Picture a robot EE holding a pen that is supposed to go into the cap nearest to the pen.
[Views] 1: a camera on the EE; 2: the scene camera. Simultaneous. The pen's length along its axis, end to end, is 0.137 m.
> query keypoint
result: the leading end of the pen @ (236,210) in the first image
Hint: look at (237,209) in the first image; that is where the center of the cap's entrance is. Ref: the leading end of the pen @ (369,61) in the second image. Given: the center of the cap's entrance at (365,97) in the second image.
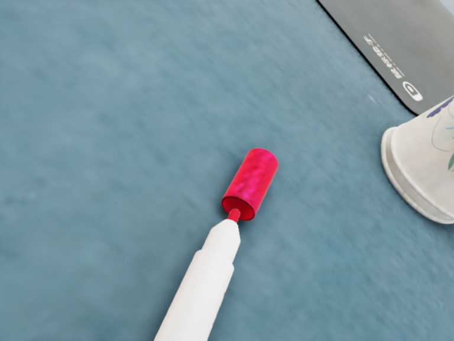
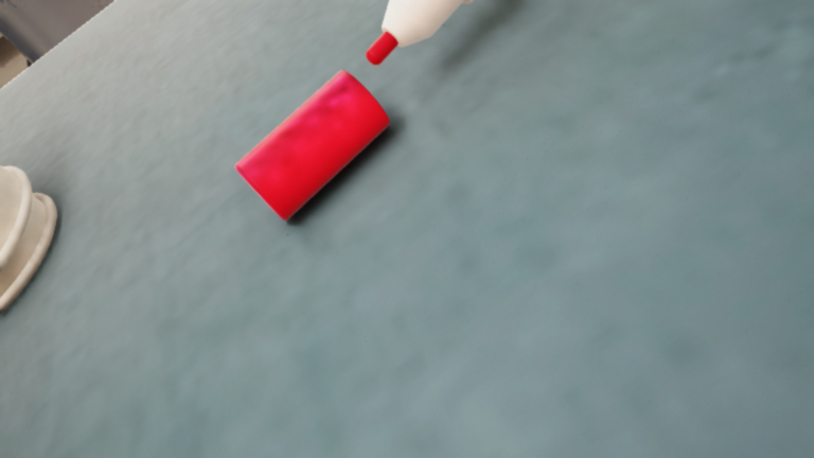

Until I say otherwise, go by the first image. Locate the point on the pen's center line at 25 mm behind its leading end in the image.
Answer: (213,264)

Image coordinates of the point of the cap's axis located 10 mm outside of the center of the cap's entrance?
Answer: (228,227)

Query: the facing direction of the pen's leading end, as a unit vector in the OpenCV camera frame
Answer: [0.34, -0.67, 0.66]

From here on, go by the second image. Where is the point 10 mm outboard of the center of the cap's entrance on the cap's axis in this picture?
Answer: (399,66)

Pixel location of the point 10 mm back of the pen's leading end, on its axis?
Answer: (401,27)

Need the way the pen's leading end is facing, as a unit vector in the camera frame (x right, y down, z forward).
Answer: [-0.66, 0.74, -0.10]

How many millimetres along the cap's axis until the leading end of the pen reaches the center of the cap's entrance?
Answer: 5 mm

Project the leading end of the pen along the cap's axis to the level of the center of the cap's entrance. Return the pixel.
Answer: (352,77)

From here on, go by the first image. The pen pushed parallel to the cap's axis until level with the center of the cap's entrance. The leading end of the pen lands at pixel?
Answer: (241,201)

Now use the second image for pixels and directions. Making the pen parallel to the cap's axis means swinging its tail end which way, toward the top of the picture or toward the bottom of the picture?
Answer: down

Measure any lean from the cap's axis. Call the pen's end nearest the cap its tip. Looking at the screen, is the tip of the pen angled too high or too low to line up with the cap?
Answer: Too low

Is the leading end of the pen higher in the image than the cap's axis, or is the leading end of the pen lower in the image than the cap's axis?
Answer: higher

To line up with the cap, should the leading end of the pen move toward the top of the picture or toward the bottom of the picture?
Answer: down

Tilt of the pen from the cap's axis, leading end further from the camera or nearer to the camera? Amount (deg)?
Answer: 1° nearer

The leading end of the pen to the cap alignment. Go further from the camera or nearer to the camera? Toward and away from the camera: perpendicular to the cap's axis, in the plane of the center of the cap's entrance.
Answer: further

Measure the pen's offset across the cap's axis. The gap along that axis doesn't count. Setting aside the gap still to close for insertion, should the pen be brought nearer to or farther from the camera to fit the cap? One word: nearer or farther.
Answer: farther

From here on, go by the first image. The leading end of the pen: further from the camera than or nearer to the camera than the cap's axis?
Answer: nearer
